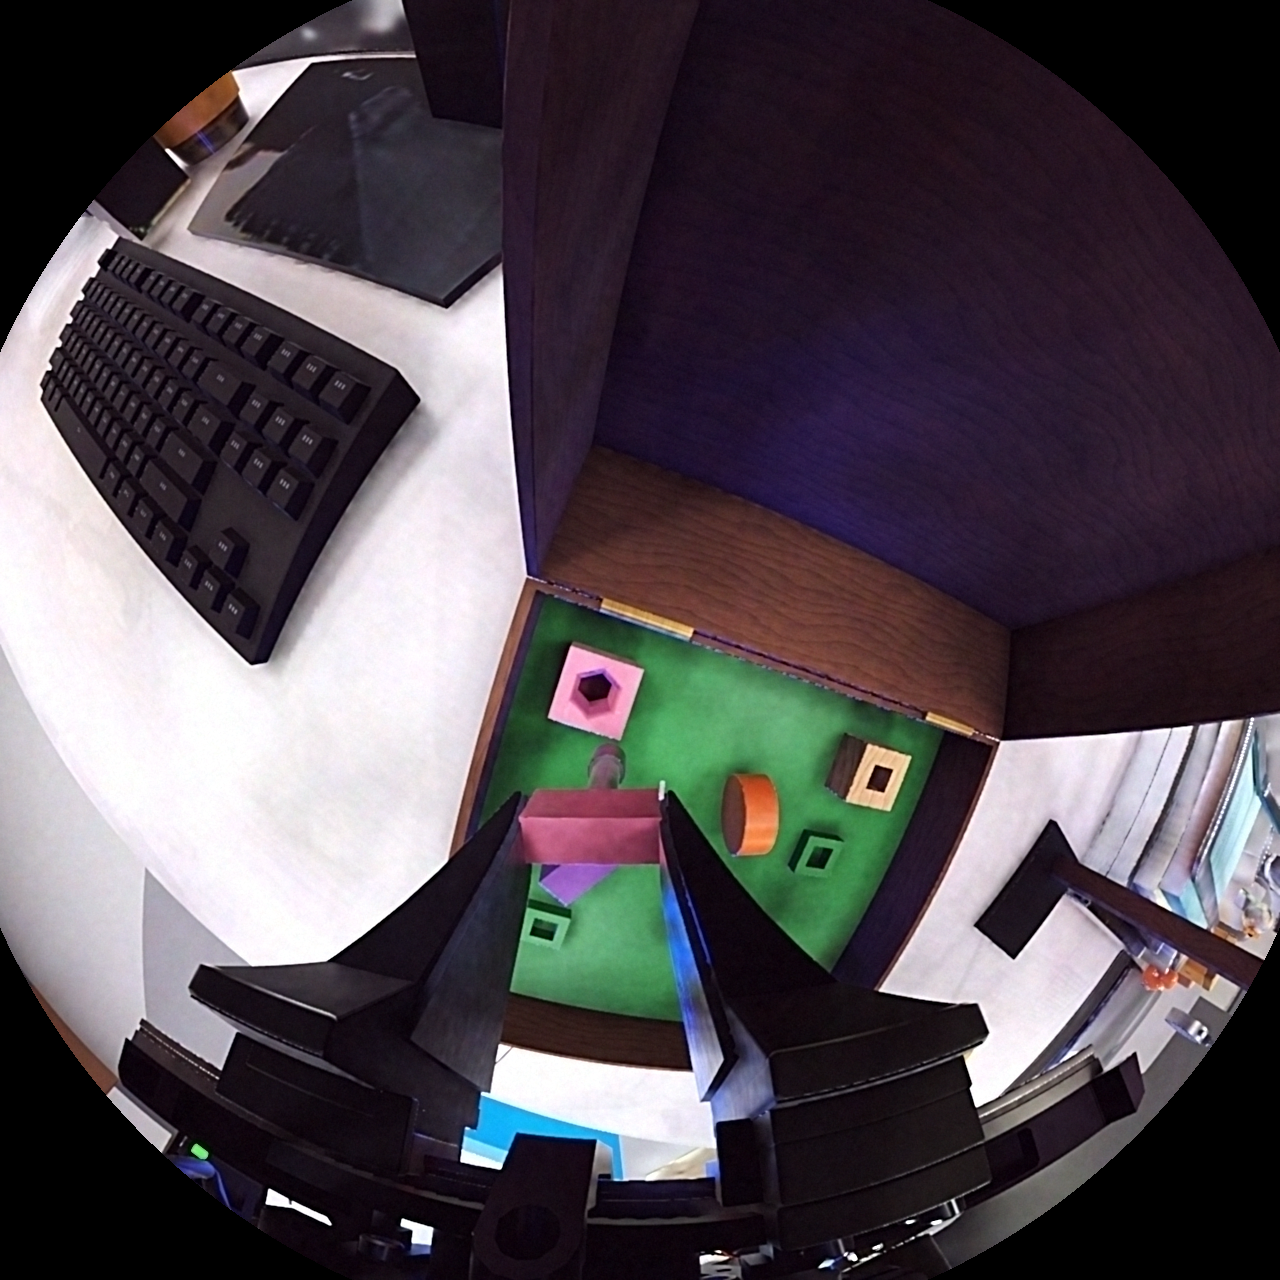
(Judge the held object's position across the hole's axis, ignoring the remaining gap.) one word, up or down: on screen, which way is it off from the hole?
down

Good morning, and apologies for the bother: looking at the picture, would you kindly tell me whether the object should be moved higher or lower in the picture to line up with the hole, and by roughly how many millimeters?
Higher, by 20.7 mm

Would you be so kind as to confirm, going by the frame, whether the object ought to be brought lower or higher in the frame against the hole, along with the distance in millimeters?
Higher, 20.7 mm

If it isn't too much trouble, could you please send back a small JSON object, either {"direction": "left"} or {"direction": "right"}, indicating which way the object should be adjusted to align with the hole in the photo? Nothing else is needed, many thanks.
{"direction": "left"}

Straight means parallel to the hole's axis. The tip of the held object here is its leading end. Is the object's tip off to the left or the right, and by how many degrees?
The right, 6°

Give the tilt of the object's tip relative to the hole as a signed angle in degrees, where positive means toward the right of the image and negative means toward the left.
+6°
